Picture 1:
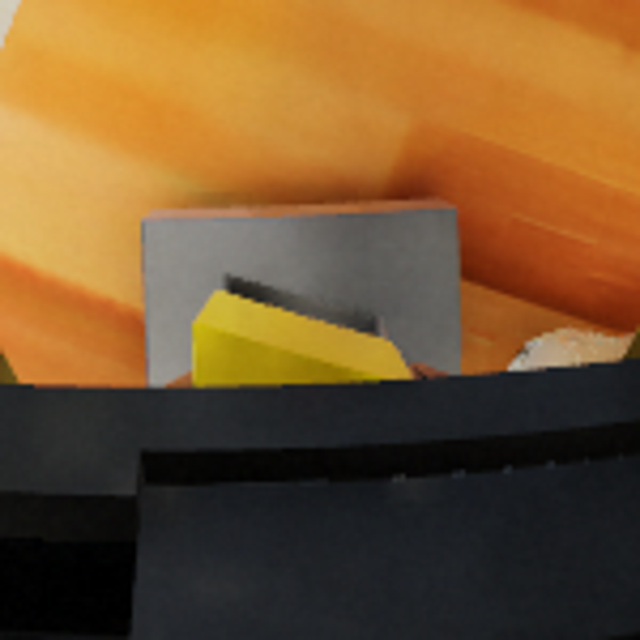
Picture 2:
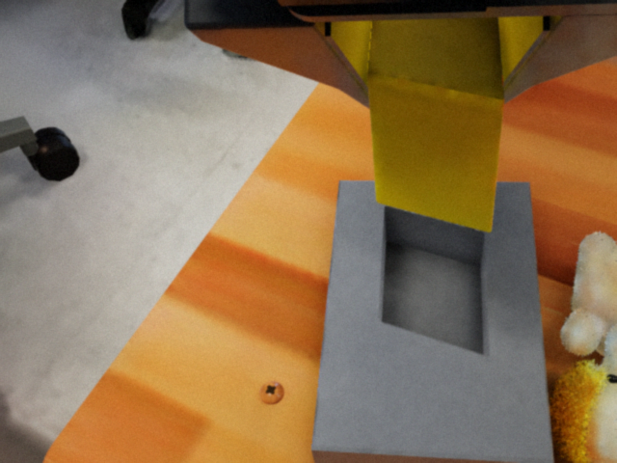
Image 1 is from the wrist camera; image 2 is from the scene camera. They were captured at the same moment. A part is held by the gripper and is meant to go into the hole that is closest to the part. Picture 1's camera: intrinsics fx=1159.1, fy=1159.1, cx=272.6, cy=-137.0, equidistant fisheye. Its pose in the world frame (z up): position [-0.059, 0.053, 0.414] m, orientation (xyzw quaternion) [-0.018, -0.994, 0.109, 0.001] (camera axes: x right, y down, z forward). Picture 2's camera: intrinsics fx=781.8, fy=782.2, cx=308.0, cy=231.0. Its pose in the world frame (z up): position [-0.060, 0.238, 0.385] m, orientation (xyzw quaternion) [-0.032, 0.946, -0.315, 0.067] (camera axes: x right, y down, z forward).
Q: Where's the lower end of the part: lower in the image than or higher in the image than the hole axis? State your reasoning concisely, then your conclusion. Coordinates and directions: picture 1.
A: Leading end at [308, 437], hole at [307, 401]
Gap along the axis ≈ 44.3 mm
Pushed straight in, it lands at [301, 375]
Its miss has a component of 25.8 px toward the top of the picture
Scale that way ≈ 4.94 px/mm
Offset = 25.8 / 4.94 = 5.2 mm
Final answer: higher
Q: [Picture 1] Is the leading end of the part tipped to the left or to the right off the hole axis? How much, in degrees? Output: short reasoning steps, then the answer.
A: Leading end at [308, 437]
10 mm back along its center line: [308, 452]
If it were straight, that would be at [309, 455]
The difference has a component of 1.0 px to the left
At about 6.92 px/mm, that's 1.0 / 6.92 = 0.1 mm
Its rear end leans asin(0.1 / 10) = 1° that way, so its leading end points to the right
Final answer: right, 1°
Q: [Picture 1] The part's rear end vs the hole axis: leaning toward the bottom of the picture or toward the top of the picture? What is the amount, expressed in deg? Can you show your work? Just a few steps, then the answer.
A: Leading end at [308, 437]
10 mm back along its center line: [308, 452]
If it were straight, that would be at [309, 455]
The difference has a component of 3.2 px toward the top of the picture
At about 6.35 px/mm, that's 3.2 / 6.35 = 0.5 mm
Its rear end leans asin(0.5 / 10) = 3° that way, so its leading end points toward the bottom of the picture
Final answer: up, 3°
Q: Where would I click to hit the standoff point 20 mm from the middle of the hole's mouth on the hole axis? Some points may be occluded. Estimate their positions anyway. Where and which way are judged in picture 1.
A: [310, 428]
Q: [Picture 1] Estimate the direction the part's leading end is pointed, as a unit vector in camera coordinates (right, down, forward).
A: [0.02, 0.27, 0.96]
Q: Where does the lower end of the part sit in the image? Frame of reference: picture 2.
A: [432, 160]
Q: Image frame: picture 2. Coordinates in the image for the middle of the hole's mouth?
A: [433, 275]
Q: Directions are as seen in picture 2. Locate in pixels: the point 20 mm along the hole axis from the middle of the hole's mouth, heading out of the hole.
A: [434, 234]
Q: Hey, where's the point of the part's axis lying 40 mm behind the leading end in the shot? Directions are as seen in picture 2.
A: [434, 26]
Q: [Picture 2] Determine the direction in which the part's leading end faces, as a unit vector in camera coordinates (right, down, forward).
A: [0.11, 0.64, 0.76]
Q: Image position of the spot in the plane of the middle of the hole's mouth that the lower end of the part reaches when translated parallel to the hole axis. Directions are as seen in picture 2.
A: [429, 260]
